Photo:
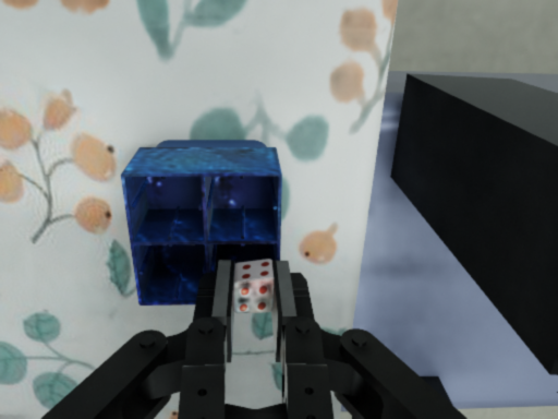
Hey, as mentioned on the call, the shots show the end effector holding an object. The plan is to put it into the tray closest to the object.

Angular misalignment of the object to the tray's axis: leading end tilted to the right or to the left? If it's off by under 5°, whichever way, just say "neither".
neither

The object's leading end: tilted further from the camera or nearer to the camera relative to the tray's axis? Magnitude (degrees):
nearer, 1°

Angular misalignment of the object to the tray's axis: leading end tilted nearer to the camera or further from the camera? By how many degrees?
nearer, 1°

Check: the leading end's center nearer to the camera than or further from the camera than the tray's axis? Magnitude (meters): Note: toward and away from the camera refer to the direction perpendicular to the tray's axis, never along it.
nearer, 0.0010 m

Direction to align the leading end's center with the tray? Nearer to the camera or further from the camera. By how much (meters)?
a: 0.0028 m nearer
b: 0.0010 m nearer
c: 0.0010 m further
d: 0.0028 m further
c
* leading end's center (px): [253, 274]
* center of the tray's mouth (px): [243, 273]
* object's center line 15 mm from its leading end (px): [254, 295]
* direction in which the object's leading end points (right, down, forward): [-0.06, -0.42, 0.91]
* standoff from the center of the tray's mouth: 0.0026 m
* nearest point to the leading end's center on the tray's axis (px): [243, 277]
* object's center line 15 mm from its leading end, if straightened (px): [254, 294]
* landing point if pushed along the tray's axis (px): [253, 271]
